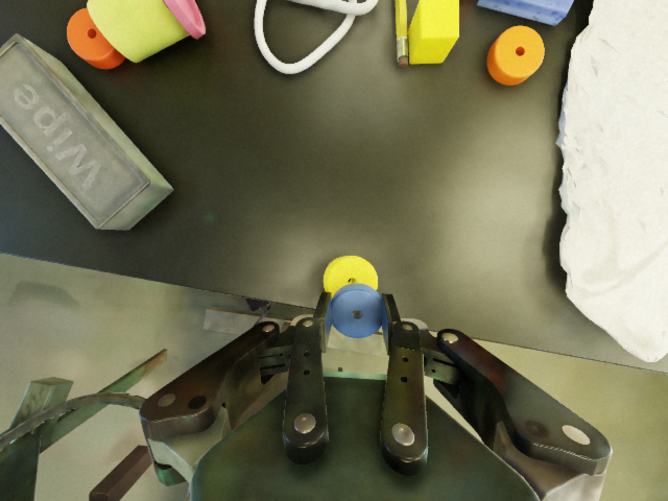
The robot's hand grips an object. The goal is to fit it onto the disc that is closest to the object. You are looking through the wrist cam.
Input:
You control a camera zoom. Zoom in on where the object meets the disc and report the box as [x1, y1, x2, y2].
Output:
[260, 220, 430, 390]
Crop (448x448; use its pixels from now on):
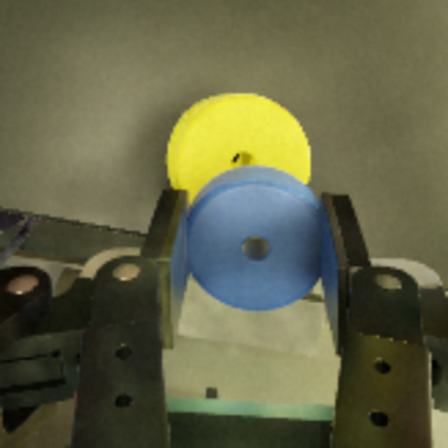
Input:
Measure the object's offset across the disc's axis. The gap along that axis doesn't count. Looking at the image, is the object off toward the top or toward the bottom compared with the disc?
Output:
It's off toward the bottom of the image.
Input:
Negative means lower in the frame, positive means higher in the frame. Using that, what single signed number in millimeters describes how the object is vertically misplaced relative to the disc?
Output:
-16.1 mm
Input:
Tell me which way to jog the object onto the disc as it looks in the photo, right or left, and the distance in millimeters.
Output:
Left, 2.7 millimeters
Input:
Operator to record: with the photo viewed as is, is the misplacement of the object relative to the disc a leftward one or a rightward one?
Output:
Rightward
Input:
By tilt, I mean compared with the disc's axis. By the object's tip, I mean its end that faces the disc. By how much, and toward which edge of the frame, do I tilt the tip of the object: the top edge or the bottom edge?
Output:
12° toward the bottom edge
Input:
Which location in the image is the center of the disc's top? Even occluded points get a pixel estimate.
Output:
(243, 163)
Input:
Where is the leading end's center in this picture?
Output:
(255, 228)
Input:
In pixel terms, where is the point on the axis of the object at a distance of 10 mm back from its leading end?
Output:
(255, 247)
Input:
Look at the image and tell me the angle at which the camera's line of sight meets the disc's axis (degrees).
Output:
11
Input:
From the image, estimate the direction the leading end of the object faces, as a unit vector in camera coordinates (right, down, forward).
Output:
[0.09, -0.25, 0.96]
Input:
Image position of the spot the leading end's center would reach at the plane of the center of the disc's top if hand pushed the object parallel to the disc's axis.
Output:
(253, 223)
